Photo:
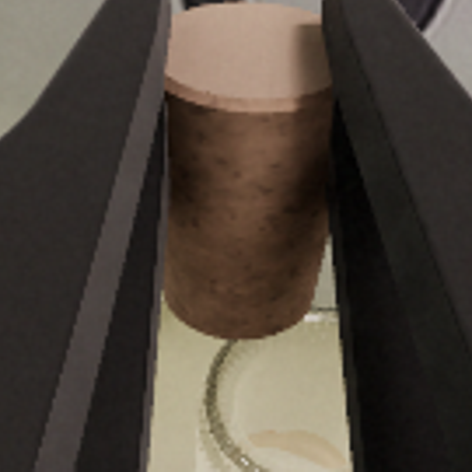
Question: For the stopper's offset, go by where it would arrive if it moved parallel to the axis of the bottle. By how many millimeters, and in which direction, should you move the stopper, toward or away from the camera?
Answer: 3 mm toward the camera

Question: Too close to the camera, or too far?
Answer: Too far.

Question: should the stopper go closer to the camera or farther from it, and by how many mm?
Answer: closer to the camera, 3 mm

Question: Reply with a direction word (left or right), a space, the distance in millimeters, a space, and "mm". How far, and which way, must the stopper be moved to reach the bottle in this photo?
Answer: right 11 mm

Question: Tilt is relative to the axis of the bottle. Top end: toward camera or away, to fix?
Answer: toward

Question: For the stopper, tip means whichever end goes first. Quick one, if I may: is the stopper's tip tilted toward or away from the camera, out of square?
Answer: Toward

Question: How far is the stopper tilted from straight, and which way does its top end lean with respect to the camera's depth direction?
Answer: 22 degrees, top end away from the camera

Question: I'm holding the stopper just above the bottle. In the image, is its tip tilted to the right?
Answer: Yes
